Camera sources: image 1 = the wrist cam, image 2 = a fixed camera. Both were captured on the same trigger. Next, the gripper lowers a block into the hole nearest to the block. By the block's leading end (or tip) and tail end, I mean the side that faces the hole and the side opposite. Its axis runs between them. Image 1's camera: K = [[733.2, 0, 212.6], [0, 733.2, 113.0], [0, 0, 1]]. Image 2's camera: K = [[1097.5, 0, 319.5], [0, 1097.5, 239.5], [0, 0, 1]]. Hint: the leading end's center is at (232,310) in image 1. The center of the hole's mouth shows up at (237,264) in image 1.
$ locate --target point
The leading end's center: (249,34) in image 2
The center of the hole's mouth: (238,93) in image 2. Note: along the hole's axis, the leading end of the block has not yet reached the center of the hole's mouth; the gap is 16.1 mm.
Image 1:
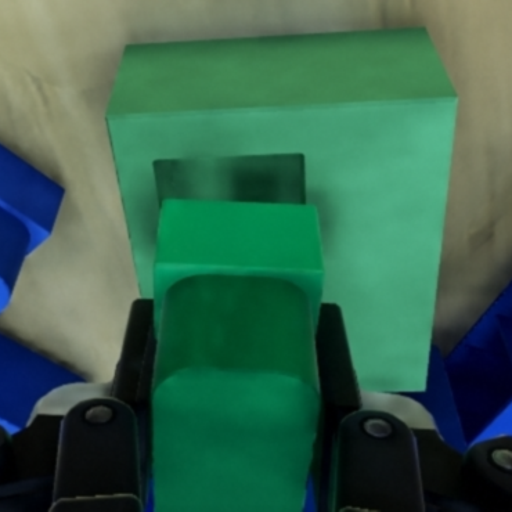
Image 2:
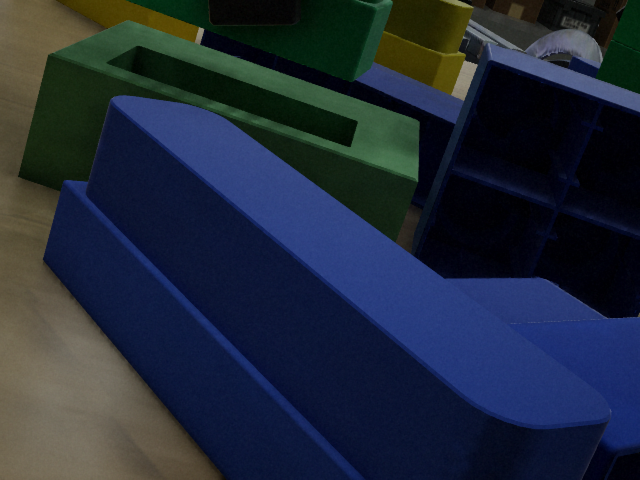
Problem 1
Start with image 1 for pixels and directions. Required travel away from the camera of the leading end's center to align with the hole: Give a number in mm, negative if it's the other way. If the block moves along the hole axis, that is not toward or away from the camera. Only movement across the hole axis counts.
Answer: 2
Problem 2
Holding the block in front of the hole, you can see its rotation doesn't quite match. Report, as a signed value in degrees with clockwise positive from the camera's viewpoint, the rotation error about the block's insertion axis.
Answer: +6.5 degrees
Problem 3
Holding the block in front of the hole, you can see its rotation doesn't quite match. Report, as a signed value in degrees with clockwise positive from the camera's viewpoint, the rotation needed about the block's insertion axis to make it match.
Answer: -6.5 degrees
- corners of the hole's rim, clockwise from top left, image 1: (151,159), (304,152), (309,352), (183,355)
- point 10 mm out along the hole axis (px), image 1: (237,295)
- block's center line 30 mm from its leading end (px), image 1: (231,431)
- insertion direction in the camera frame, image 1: [0.04, -0.54, 0.84]
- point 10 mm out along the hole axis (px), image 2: (249,58)
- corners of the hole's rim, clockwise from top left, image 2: (104,63), (138,45), (358,121), (350,147)
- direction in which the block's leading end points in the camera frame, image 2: [-0.31, 0.90, 0.31]
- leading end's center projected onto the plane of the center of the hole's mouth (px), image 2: (231,92)
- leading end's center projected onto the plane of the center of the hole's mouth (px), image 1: (233,259)
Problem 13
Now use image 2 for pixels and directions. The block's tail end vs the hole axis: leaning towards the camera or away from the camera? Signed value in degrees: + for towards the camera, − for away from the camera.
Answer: -0.2
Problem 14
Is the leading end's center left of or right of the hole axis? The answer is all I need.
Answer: left
